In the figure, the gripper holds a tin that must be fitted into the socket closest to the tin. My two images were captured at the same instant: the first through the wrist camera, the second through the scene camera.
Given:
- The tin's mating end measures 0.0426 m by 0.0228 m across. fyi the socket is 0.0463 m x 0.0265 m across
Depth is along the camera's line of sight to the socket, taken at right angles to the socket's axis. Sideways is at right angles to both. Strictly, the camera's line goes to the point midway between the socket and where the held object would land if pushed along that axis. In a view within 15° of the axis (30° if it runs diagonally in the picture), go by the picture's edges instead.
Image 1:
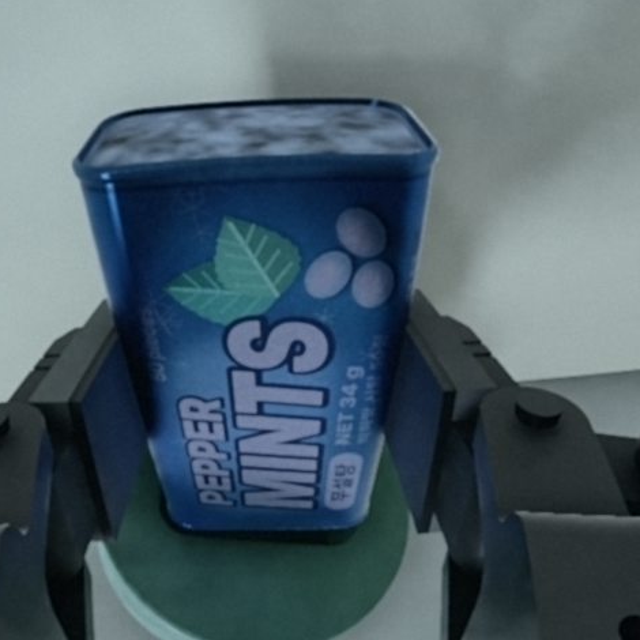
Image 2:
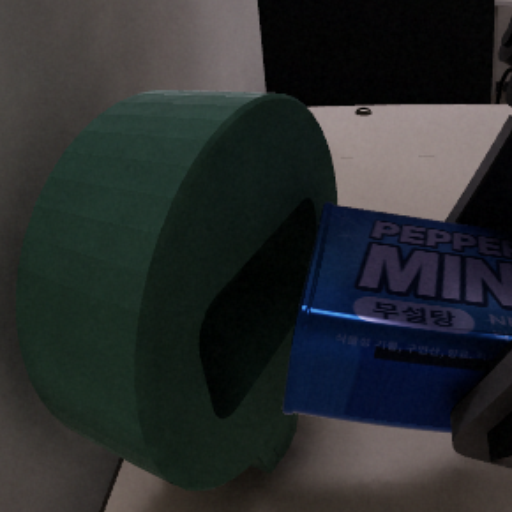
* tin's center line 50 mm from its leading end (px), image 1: (266, 300)
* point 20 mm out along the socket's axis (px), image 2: (374, 324)
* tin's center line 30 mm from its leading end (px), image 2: (466, 321)
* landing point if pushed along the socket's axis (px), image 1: (259, 496)
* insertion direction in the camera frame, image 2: [-0.89, -0.13, 0.44]
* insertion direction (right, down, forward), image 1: [-0.22, 0.59, 0.78]
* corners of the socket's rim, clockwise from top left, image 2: (314, 186), (318, 287), (218, 433), (192, 321)
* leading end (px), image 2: (305, 297)
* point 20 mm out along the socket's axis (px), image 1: (286, 448)
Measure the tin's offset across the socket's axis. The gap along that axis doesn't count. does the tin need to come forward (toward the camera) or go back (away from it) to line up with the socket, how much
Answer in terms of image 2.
back, 1.2 mm
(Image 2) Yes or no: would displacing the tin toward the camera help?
No
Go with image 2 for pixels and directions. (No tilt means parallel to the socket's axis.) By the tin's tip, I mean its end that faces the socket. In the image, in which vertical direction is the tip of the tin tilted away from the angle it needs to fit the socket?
Down
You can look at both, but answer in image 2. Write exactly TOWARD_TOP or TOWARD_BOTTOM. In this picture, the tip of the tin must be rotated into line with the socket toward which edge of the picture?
TOWARD_TOP
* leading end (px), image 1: (267, 484)
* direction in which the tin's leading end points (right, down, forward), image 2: [-0.98, -0.15, 0.16]
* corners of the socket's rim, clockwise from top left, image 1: (166, 425), (350, 446), (359, 546), (156, 532)
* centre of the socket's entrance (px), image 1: (261, 487)
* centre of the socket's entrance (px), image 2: (271, 300)
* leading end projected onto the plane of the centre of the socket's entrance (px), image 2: (271, 289)
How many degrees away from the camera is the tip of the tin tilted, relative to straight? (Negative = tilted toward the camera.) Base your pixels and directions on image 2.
-17°
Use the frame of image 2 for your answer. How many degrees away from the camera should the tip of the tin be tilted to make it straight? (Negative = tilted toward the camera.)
17°
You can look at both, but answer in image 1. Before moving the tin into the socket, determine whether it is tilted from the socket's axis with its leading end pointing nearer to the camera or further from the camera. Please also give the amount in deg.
0°
